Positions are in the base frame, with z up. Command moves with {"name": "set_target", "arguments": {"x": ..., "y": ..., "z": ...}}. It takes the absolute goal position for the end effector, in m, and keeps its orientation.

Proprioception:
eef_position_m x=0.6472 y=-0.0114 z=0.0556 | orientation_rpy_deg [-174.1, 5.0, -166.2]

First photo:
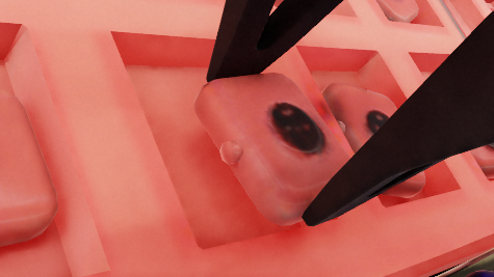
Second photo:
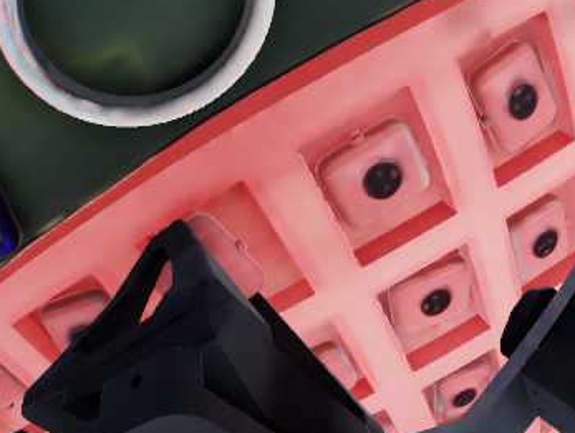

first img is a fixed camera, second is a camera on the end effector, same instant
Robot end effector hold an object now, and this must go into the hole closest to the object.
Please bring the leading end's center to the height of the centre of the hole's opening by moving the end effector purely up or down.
{"name": "set_target", "arguments": {"x": 0.6472, "y": -0.0114, "z": 0.0517}}
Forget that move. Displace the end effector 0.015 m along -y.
{"name": "set_target", "arguments": {"x": 0.6472, "y": -0.0264, "z": 0.0556}}
